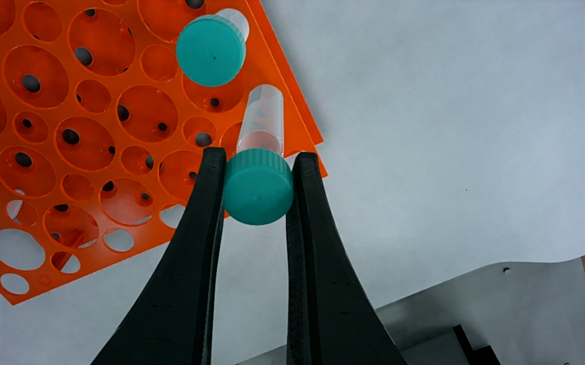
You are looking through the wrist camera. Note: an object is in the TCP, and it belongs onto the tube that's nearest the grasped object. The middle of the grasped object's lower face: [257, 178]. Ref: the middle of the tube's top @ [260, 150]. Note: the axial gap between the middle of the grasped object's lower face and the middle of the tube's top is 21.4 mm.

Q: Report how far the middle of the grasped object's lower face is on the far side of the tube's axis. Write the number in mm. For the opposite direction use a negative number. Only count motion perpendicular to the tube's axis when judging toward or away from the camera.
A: 0
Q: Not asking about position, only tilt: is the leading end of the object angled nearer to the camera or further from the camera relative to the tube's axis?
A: Nearer
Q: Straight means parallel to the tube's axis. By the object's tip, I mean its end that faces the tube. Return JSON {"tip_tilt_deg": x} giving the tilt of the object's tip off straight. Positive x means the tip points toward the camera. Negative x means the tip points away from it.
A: {"tip_tilt_deg": 5.5}
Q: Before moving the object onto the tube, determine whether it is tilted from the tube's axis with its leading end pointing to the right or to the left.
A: Left
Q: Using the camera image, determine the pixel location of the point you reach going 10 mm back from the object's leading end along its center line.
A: [257, 196]
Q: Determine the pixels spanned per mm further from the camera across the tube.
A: 2.6
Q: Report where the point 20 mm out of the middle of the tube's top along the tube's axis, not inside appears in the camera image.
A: [256, 175]
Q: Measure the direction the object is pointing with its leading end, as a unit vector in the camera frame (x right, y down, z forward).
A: [-0.08, -0.54, 0.84]
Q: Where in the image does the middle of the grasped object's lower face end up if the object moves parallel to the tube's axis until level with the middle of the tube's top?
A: [260, 151]
